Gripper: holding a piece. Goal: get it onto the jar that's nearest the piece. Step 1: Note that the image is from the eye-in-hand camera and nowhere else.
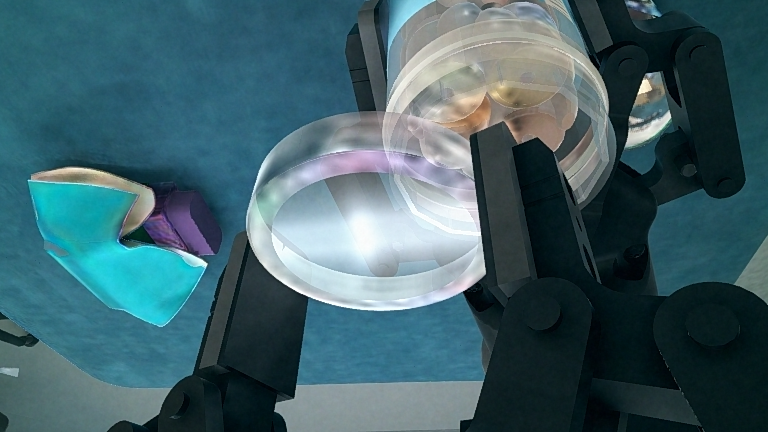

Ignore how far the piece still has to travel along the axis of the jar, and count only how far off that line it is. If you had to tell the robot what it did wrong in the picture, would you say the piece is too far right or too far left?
I'd say it's too far left.
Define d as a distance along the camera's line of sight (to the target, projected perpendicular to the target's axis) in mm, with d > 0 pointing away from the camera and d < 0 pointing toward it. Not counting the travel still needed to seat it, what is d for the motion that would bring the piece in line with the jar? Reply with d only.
-1.4
